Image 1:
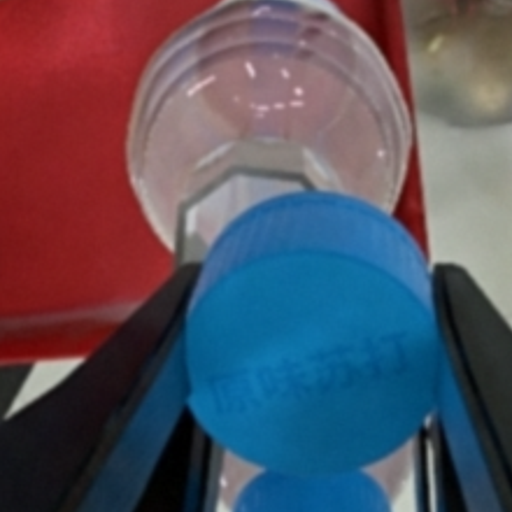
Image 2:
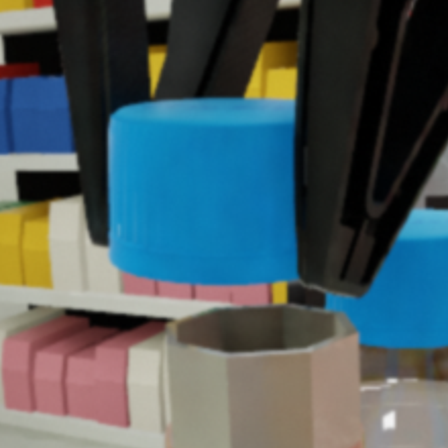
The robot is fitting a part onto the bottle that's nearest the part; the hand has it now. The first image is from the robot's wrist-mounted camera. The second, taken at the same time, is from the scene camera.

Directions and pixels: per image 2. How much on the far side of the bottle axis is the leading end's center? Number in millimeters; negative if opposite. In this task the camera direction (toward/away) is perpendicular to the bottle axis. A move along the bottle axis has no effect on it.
7.8

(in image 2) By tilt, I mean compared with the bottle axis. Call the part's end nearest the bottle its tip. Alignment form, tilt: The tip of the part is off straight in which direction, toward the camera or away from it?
The tip is off straight by 3° away from the camera.

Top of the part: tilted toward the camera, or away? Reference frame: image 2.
Toward

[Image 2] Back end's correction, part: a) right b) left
b

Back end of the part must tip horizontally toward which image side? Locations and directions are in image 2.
Left

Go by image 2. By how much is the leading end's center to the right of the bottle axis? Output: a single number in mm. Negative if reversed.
-3.9
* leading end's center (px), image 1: x=314, y=302
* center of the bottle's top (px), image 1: x=258, y=249
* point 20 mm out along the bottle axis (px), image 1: x=253, y=312
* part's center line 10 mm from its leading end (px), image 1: x=312, y=336
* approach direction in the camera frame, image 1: [-0.03, -0.19, 0.98]
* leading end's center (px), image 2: x=225, y=254
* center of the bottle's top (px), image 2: x=258, y=327
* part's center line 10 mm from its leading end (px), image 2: x=224, y=180
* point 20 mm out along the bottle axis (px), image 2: x=251, y=172
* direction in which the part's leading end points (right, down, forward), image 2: [0.02, 0.96, 0.27]
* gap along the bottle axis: 8.3 mm
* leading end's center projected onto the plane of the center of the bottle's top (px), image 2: x=228, y=313
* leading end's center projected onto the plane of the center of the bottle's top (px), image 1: x=312, y=277

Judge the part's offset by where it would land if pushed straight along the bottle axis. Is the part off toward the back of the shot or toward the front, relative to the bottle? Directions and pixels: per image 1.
Toward the back

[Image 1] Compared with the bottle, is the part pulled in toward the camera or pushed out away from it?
Pushed out
